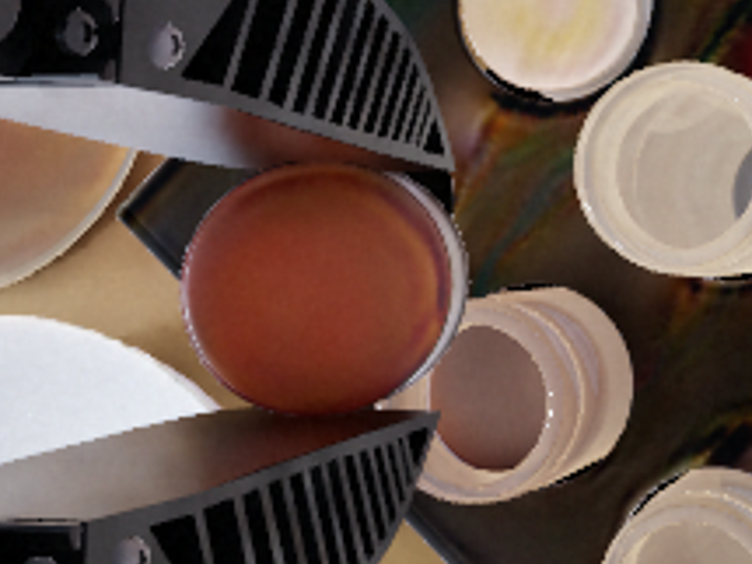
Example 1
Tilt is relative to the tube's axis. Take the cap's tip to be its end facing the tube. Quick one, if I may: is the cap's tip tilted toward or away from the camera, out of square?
Away
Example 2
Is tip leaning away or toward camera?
away
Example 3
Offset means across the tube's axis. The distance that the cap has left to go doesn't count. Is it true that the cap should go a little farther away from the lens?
No
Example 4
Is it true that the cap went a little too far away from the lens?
Yes
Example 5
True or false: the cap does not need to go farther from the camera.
True
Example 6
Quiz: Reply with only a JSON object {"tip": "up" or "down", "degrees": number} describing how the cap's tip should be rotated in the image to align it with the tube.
{"tip": "down", "degrees": 3}
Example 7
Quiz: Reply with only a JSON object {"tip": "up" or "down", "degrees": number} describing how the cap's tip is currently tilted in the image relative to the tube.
{"tip": "up", "degrees": 3}
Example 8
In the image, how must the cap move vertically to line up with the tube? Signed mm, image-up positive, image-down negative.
-18 mm
